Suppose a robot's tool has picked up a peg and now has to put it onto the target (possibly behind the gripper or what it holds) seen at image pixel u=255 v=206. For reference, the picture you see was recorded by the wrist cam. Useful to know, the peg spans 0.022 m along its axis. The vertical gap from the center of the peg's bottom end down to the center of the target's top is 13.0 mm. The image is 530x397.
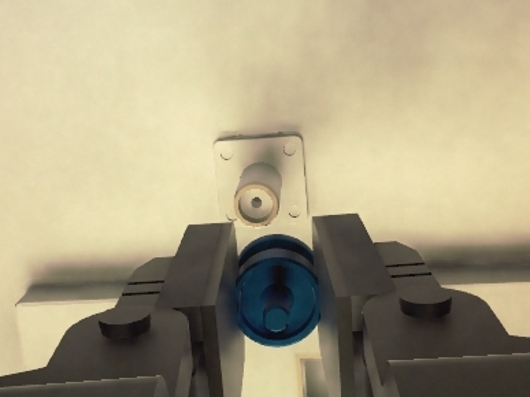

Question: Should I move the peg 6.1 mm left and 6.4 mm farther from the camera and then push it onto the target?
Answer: No. That move goes the wrong way. Tilt the peg's back end 2° left and 7° farther from the camera, pivoting on its leading end. Shift the peg 6.1 mm left and 6.4 mm closer to the camera. Then push it straight on.
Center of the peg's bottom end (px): (277, 274)
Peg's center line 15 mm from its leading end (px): (277, 303)
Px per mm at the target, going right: 5.7
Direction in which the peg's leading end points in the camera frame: [0.02, -0.21, 0.98]
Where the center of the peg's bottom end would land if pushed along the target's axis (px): (282, 247)
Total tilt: 7°
